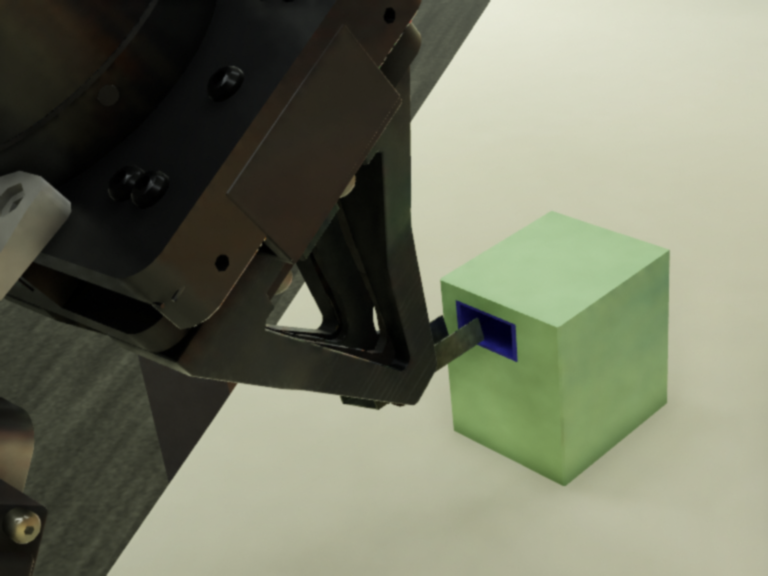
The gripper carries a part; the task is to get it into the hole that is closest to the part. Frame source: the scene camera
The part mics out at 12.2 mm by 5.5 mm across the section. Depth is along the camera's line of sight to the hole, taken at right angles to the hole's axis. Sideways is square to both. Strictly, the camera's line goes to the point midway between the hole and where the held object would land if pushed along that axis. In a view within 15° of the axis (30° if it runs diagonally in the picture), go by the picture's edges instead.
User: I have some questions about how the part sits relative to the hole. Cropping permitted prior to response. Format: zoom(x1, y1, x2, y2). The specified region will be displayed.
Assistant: zoom(410, 280, 530, 400)
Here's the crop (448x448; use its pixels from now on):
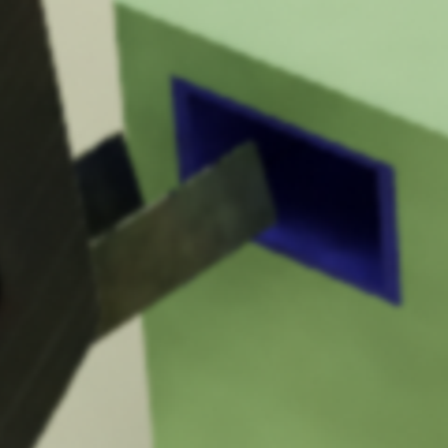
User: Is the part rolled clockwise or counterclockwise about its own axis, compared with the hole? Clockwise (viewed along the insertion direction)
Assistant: Counterclockwise
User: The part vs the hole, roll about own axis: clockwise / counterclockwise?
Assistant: Counterclockwise
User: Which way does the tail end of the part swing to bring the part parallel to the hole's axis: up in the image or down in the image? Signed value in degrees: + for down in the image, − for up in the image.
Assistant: 0.2
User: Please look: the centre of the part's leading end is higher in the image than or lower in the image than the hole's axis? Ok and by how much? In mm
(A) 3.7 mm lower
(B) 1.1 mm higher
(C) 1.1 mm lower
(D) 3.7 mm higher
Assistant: D
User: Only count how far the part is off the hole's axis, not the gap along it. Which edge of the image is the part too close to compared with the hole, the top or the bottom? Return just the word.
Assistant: top
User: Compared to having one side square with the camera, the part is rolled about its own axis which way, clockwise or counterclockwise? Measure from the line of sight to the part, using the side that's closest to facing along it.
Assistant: Clockwise
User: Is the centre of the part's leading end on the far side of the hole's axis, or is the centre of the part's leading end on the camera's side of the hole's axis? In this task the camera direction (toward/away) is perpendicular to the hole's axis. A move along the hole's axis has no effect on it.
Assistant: Far side
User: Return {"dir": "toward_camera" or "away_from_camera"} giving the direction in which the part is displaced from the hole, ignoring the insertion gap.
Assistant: {"dir": "away_from_camera"}
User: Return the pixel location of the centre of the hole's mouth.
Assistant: (284,189)
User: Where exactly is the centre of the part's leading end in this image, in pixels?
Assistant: (196,176)
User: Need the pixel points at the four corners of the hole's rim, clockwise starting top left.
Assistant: (186,90), (377,170), (384,290), (196,208)
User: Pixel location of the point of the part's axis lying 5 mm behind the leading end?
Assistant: (141,211)
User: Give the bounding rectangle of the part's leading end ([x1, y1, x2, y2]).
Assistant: [116, 130, 279, 223]
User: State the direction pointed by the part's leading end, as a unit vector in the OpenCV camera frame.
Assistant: [0.70, -0.41, 0.58]
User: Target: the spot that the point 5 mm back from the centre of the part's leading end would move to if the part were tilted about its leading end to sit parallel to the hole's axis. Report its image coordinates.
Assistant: (141,212)
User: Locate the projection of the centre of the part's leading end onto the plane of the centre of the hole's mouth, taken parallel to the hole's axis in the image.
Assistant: (232,152)
